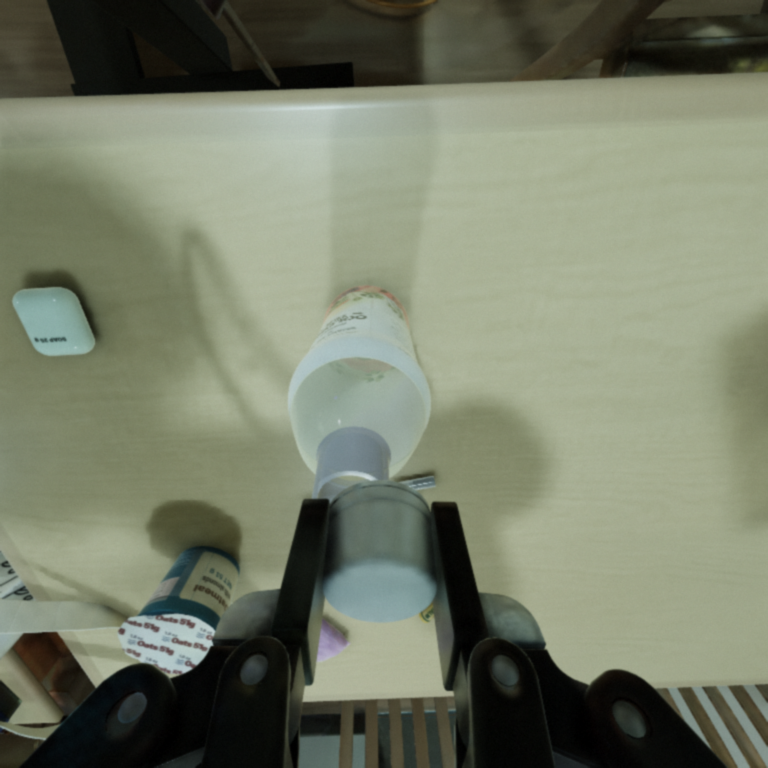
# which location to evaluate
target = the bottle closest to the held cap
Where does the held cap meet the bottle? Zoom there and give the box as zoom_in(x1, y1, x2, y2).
zoom_in(260, 430, 500, 670)
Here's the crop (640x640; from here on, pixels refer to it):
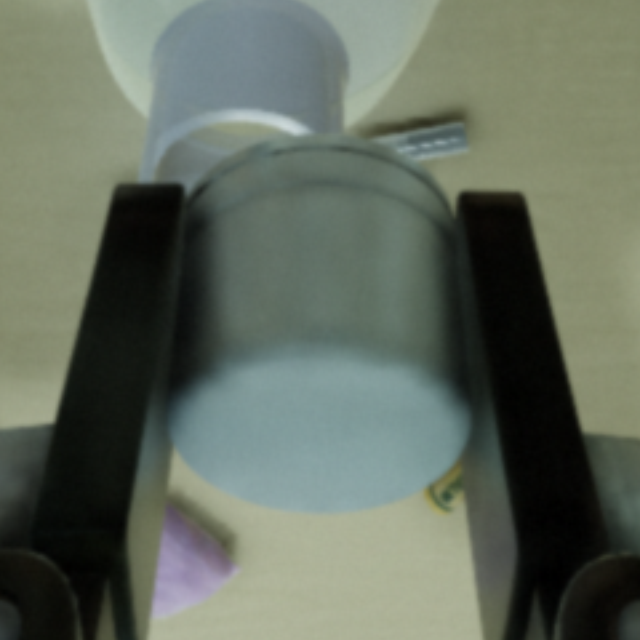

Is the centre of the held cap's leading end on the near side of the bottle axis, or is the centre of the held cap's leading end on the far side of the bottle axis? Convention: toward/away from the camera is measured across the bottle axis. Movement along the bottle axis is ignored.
Far side

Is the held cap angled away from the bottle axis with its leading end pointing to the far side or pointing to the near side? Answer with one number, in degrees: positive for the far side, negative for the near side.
-6

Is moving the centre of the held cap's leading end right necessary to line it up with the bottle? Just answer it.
No

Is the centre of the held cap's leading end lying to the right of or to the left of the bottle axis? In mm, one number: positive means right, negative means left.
9

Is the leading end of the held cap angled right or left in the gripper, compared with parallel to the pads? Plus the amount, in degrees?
0 deg

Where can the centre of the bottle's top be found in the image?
(243, 193)

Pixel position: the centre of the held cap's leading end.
(316, 226)

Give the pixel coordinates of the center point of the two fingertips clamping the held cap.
(318, 246)

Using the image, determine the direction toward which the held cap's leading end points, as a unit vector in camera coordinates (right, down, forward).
[0.00, -0.52, 0.85]

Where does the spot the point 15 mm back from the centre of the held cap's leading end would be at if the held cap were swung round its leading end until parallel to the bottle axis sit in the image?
(317, 339)

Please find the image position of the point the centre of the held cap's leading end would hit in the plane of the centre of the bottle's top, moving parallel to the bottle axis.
(316, 203)
